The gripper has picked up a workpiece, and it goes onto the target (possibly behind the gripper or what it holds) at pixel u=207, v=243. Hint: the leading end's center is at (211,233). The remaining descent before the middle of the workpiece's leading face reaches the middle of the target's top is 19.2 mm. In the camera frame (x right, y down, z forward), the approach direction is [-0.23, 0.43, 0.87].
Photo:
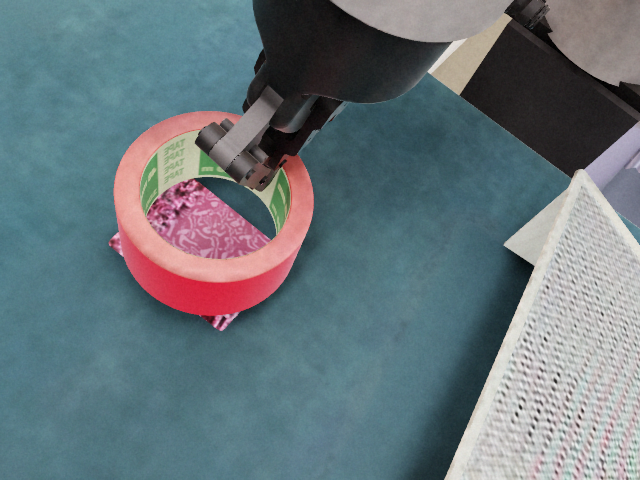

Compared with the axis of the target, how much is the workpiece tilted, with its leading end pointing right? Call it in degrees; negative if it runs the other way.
1
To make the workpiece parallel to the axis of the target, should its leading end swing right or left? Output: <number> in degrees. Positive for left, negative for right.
1
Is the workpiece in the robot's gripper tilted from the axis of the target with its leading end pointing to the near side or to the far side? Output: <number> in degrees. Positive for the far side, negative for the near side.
0
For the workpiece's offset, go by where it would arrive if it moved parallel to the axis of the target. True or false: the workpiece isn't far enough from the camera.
True
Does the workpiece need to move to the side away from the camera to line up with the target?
Yes
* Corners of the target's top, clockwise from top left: (118,230), (186,171), (291,256), (231,322)
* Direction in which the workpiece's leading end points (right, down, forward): [-0.22, 0.44, 0.87]
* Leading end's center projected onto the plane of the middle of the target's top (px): (209,247)
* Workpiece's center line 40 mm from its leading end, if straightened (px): (217,199)
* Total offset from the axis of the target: 2.8 mm
